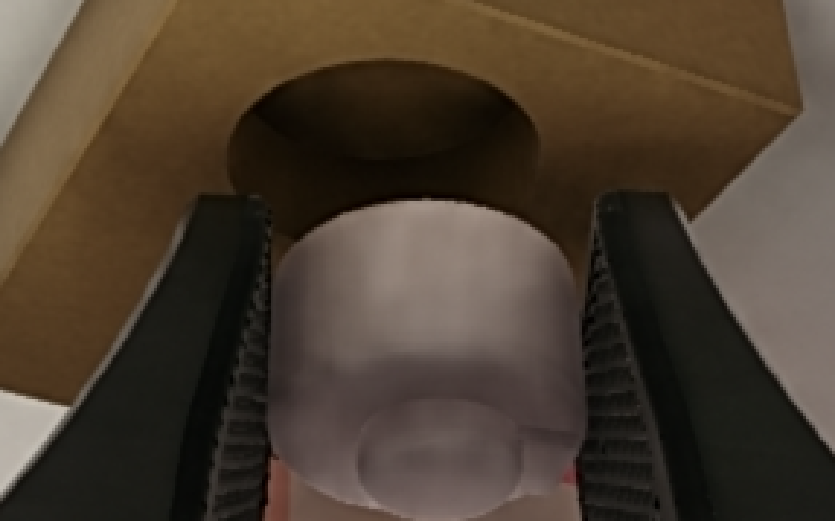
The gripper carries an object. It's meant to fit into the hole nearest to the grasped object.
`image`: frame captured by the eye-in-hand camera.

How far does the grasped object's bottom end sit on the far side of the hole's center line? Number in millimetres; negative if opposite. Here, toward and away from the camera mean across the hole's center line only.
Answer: +4.4

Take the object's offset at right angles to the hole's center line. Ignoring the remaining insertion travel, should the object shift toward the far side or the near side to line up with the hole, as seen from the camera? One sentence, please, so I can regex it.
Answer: It should shift toward the near side.

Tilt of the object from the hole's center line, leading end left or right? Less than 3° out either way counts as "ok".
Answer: ok

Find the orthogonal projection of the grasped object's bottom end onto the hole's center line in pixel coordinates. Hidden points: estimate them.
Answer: (385, 255)

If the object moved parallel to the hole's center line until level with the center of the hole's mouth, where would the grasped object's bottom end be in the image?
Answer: (420, 194)

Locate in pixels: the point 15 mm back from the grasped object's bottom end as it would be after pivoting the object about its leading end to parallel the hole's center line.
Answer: (427, 444)

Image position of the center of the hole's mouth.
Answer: (384, 163)

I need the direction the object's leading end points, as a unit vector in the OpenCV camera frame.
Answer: [0.02, -0.73, 0.69]

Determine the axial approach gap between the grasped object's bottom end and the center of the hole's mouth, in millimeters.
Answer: 9.5 mm

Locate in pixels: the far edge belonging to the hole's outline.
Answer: (387, 256)
